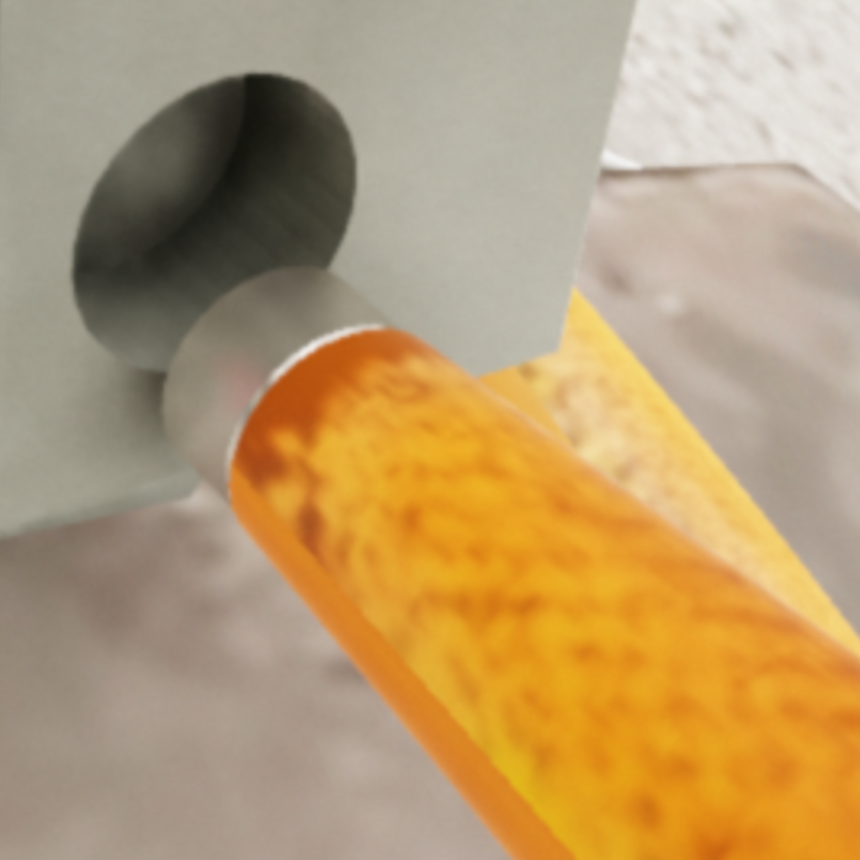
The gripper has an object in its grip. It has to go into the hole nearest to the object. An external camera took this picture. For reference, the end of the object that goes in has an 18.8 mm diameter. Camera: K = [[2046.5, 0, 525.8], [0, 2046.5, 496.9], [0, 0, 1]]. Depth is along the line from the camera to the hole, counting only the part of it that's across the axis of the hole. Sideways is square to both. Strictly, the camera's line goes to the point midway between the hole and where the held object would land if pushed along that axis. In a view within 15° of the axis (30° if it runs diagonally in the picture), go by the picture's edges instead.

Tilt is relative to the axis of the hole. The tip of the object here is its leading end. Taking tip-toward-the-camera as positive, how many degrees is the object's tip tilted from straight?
-2 degrees

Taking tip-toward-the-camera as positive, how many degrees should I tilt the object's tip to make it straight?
2 degrees

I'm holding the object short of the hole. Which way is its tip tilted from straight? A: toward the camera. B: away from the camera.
B

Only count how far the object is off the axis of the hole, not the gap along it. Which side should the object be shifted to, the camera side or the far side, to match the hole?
The camera side, 8.4 mm.

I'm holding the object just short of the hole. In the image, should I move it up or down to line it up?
up
